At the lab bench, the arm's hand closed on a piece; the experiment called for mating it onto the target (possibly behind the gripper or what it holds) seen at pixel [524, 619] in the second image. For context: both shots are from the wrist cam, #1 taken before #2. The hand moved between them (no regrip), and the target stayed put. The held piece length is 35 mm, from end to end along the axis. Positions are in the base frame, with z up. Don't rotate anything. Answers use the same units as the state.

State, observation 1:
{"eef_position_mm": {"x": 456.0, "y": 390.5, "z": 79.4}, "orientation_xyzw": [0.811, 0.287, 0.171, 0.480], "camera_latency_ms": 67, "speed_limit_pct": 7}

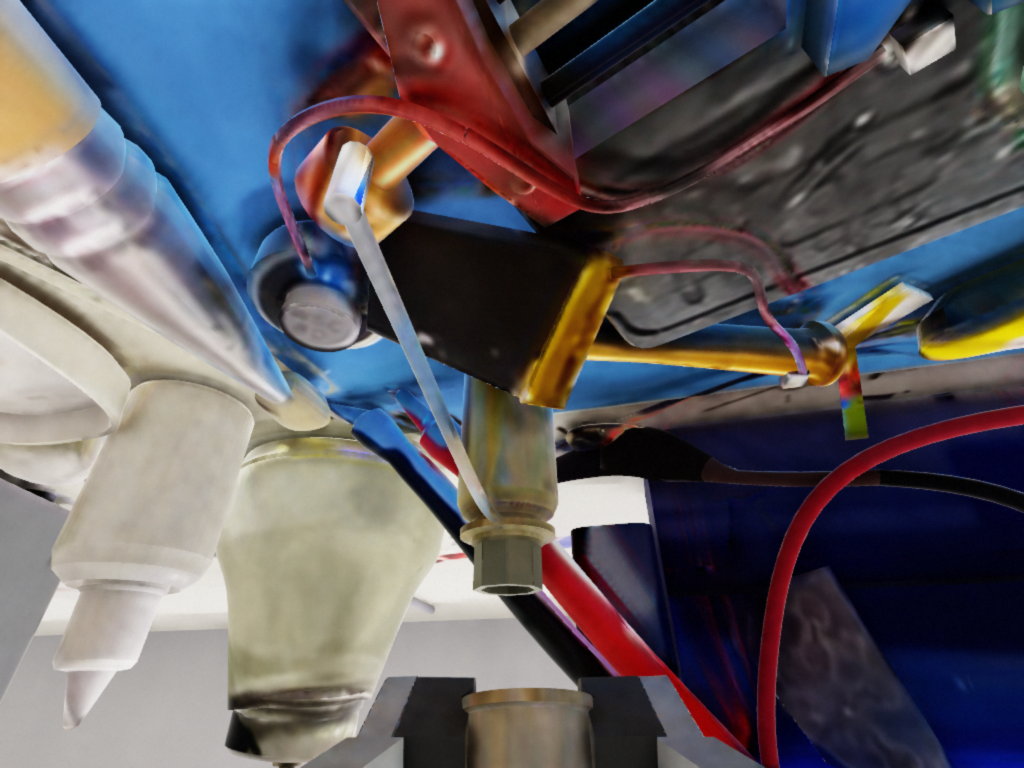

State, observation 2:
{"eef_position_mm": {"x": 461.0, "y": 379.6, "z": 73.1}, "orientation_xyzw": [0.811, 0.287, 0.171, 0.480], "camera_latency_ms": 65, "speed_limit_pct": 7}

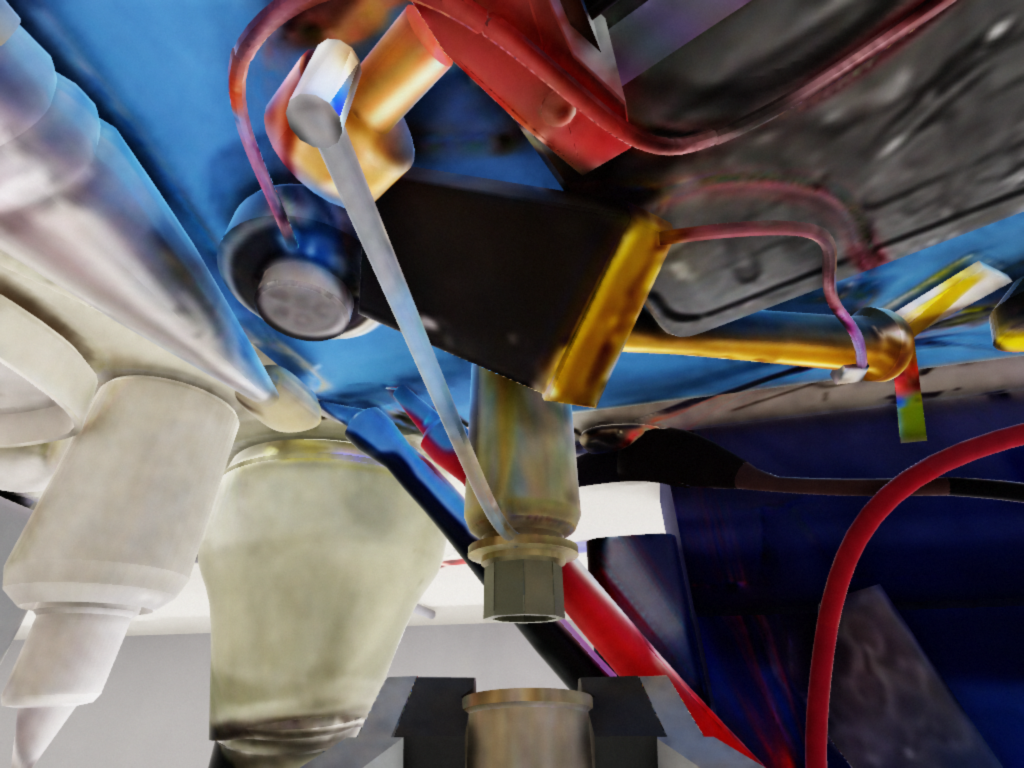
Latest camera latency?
65 ms

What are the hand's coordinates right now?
{"x": 461.0, "y": 379.6, "z": 73.1}

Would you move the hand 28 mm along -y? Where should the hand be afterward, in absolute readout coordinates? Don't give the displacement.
{"x": 461.0, "y": 351.6, "z": 73.1}
